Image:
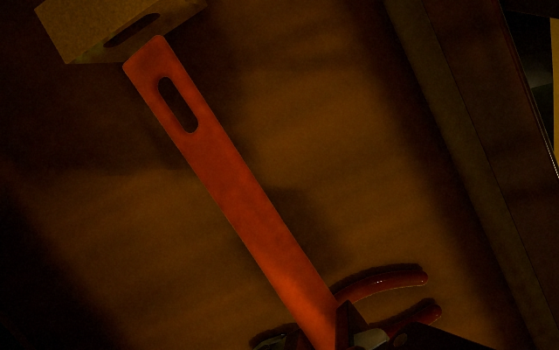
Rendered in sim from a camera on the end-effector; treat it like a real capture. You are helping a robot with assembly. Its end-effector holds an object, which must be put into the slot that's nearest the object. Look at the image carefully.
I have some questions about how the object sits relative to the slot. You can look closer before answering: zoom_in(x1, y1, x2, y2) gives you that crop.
zoom_in(0, 0, 320, 320)
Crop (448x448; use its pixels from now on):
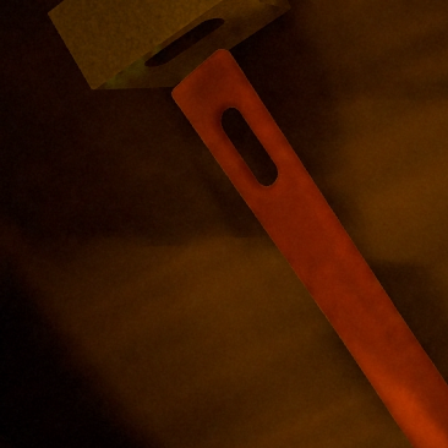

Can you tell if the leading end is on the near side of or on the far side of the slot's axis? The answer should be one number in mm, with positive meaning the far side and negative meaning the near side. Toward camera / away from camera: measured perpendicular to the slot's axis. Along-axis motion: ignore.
-7

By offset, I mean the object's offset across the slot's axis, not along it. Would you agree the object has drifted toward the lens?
Yes

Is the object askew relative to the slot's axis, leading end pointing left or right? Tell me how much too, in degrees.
Left, 4°

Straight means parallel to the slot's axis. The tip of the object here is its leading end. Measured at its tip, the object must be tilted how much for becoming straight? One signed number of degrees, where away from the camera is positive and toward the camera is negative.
-7°

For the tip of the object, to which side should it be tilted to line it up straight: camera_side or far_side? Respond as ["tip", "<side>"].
["tip", "camera_side"]

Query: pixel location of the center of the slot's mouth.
(183, 43)

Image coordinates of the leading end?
(196, 69)

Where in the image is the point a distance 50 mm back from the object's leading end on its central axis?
(290, 210)

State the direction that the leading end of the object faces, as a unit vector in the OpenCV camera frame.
[-0.55, -0.83, 0.01]

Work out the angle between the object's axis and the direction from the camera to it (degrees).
69°

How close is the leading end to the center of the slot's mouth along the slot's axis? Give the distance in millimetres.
10 mm

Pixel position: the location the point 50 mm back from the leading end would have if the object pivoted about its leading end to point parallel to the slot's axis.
(280, 218)

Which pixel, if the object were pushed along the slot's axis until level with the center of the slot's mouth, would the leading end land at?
(178, 37)
